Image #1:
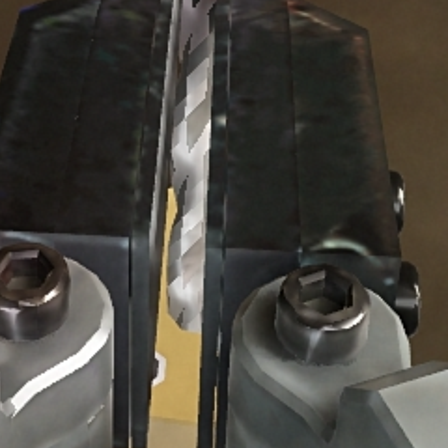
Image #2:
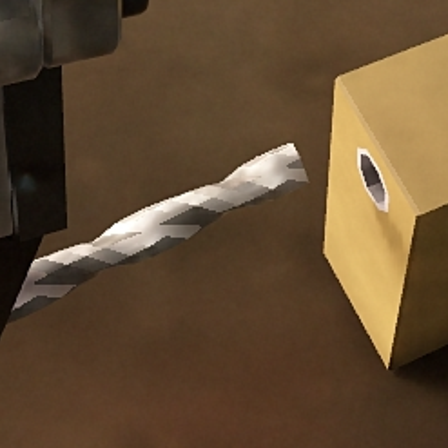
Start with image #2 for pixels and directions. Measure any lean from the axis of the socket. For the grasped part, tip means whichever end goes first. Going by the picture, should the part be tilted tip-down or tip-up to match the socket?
tip-down
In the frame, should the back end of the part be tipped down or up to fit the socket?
up
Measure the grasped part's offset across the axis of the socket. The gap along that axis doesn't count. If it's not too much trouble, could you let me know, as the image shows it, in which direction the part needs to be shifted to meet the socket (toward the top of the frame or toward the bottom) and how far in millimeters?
Toward the bottom of the frame, 5.5 mm
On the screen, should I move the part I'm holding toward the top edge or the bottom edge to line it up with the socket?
bottom
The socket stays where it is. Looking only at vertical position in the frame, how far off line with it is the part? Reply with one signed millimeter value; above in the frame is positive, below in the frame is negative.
+5.5 mm
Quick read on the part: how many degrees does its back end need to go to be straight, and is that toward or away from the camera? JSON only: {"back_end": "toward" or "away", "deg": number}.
{"back_end": "toward", "deg": 5}
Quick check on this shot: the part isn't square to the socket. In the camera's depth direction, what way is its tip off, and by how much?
Toward the camera, 5°
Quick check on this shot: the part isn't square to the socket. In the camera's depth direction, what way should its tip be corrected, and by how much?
Away from the camera, 5°
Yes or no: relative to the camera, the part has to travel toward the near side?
Yes
